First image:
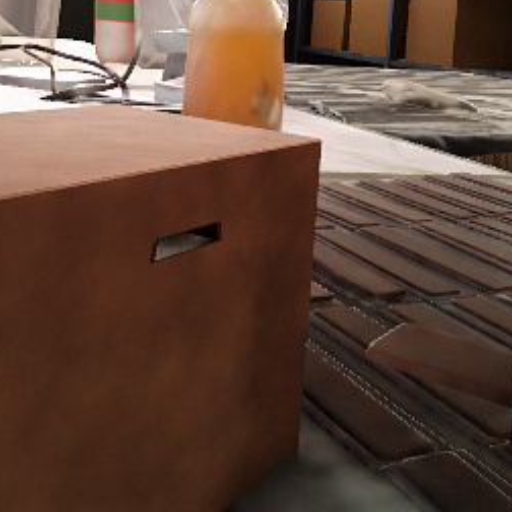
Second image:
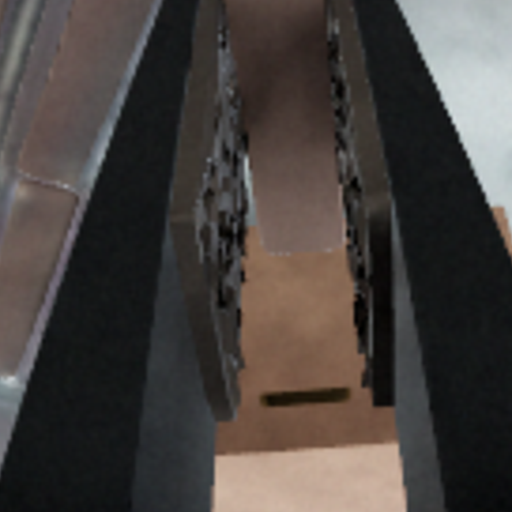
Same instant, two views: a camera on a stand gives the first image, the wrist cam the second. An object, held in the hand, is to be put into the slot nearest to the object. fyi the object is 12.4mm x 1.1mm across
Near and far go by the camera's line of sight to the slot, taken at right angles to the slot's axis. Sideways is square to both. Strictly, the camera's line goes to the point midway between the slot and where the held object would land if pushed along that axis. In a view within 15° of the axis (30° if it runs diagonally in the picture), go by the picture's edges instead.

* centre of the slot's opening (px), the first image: (188, 240)
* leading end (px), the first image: (382, 335)
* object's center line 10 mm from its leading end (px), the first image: (468, 362)
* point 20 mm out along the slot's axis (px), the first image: (316, 276)
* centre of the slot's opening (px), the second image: (305, 397)
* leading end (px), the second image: (303, 253)
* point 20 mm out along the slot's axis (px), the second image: (295, 320)
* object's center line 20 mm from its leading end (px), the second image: (292, 144)
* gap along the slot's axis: 30.3 mm
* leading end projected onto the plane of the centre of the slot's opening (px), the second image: (317, 378)
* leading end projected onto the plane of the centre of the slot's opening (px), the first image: (176, 272)

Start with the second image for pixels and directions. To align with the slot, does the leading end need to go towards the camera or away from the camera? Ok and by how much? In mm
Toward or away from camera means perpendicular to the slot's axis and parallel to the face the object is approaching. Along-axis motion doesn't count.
3.7 mm towards

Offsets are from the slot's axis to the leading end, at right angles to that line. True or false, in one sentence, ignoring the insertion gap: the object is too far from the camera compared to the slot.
True, it is too far from the camera.

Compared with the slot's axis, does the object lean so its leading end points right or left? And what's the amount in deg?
0 deg
